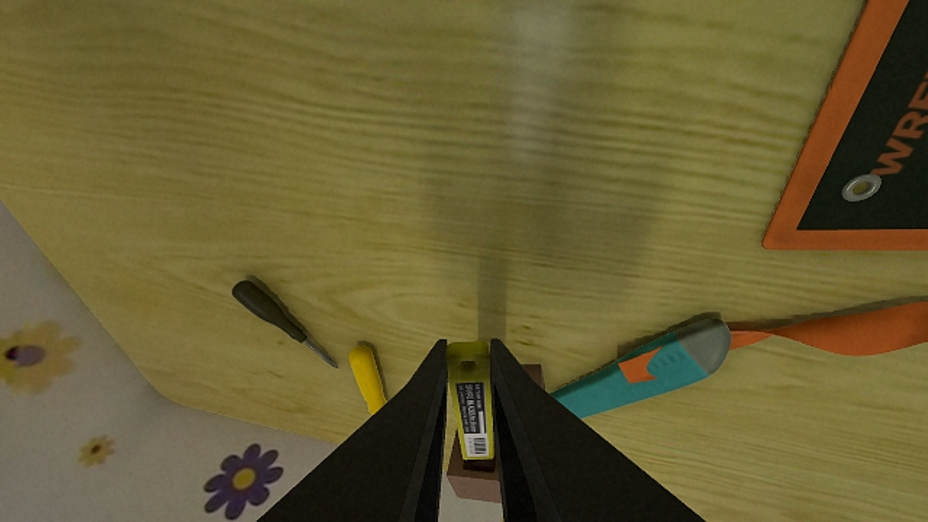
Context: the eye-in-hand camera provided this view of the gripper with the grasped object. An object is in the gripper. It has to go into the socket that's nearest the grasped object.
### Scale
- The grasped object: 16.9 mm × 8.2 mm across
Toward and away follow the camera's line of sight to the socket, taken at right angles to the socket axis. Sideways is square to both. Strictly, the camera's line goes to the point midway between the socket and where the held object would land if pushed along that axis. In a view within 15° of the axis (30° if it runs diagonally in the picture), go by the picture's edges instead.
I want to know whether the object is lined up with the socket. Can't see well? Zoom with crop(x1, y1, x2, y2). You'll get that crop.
crop(400, 360, 560, 520)
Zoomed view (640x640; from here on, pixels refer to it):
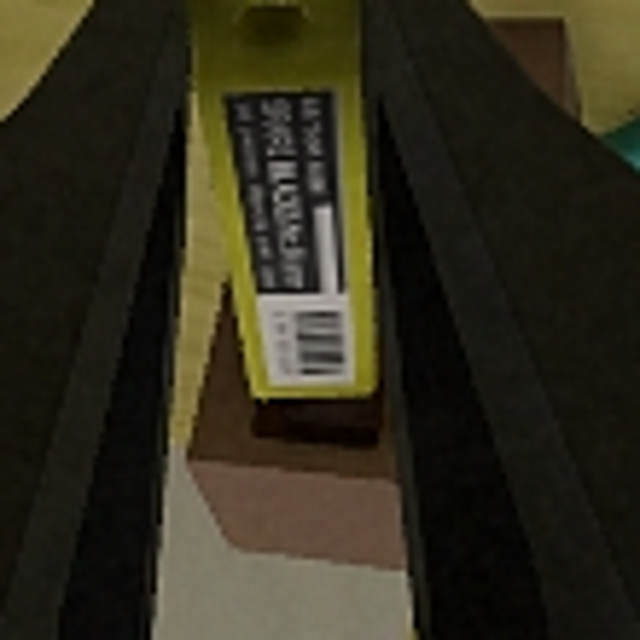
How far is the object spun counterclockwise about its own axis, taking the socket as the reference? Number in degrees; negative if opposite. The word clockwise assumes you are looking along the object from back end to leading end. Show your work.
Across its leading end, its midline runs from [252, 369] to [373, 364]
Matched to the socket, that would run from [253, 356] to [373, 377]
So it's rolled about 11° counterclockwise
=> 11
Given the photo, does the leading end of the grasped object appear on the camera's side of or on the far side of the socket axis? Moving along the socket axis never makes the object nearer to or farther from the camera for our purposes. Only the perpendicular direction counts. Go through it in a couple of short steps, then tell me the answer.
Leading end at [312, 366], socket at [318, 408]
Gap along the axis ≈ 2.7 mm
Pushed straight in, it lands at [317, 377]
Its miss has a component of 27.9 px away from the camera
Scale that way ≈ 7.28 px/mm
Offset = 27.9 / 7.28 = 3.8 mm
=> far side
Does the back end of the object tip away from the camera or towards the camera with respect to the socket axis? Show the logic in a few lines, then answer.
Leading end at [312, 366]
50 mm back along its center line: [296, 215]
If it were straight, that would be at [222, 143]
The difference has a component of 88.7 px towards the camera
At about 7.43 px/mm, that's 88.7 / 7.43 = 11.9 mm
Its back end leans asin(11.9 / 50) = 14° that way, so its leading end points away from the camera
=> towards
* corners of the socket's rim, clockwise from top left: [262, 368], [386, 378], [378, 451], [249, 437]
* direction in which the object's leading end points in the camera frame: [0.07, 0.74, 0.67]
